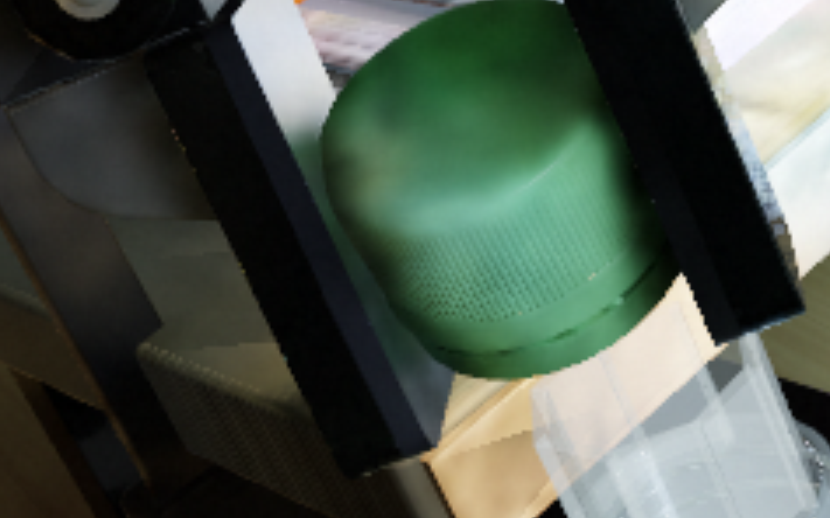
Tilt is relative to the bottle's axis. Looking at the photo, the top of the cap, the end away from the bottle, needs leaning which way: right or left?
right

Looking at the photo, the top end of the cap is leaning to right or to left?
left

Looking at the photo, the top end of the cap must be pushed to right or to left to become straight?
right

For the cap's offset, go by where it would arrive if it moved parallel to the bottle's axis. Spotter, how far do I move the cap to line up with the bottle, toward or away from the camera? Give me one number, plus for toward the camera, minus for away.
+6 mm

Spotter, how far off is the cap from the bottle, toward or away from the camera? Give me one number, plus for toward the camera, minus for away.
-6 mm

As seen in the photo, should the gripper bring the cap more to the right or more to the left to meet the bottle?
It should bring it more to the right.

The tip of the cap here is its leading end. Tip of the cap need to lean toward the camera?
Yes
